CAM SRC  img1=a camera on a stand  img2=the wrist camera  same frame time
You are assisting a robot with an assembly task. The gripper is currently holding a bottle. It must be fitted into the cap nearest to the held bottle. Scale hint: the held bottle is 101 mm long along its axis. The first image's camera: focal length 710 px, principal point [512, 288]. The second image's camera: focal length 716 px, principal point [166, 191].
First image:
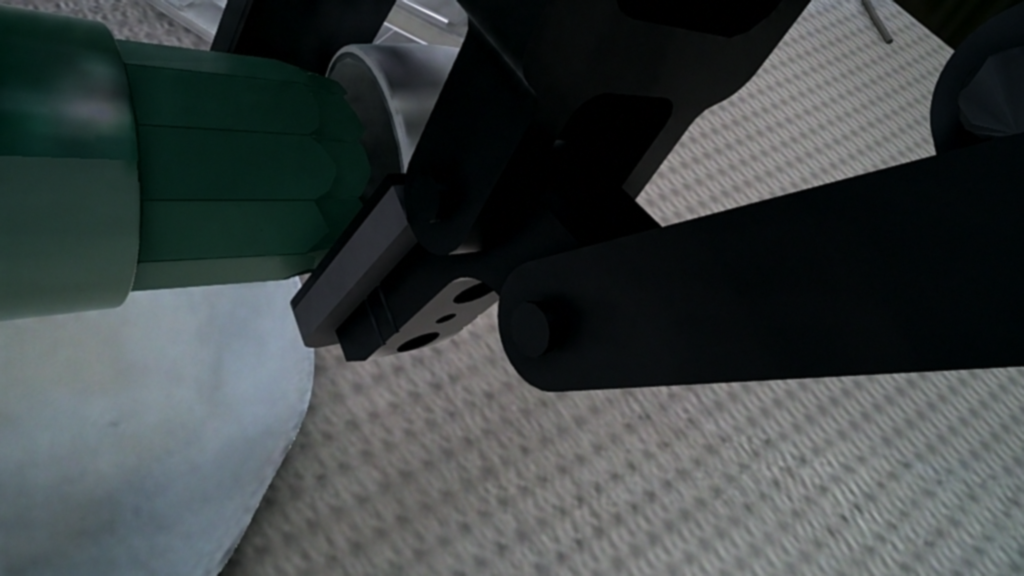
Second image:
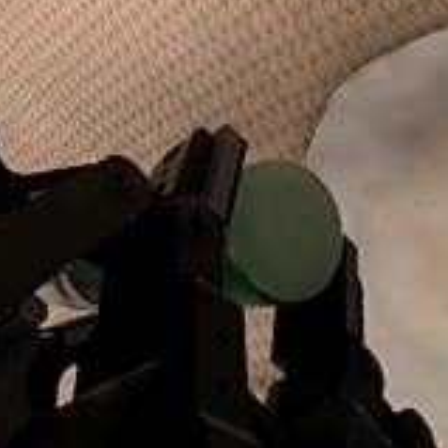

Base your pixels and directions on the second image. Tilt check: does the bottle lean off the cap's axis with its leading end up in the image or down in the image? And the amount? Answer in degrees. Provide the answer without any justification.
Up, 3°

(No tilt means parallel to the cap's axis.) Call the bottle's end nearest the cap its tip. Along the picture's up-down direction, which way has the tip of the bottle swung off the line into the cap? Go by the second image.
Upward

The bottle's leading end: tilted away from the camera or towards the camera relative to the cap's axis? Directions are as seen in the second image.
Away

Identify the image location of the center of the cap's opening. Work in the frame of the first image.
[360, 169]

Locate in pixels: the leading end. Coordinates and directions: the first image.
[326, 174]

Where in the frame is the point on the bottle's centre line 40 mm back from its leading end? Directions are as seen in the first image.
[26, 166]

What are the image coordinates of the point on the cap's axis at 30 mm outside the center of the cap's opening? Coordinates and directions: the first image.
[161, 194]

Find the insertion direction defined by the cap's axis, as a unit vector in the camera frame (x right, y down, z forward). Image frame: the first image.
[0.84, -0.21, 0.50]

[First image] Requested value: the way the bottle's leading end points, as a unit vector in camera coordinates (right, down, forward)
[0.76, -0.08, 0.64]

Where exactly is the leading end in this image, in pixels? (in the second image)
[112, 253]

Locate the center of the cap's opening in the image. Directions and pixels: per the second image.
[102, 256]

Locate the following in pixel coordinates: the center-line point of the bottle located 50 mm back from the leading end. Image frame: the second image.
[183, 244]

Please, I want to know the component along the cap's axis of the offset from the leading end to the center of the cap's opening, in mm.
6 mm

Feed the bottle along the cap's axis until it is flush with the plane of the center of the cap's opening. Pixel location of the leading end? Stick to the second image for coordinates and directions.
[103, 255]

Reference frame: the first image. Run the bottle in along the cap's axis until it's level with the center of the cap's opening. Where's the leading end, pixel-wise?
[359, 169]

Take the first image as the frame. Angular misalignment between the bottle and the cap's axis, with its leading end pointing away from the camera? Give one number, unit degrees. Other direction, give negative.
+9
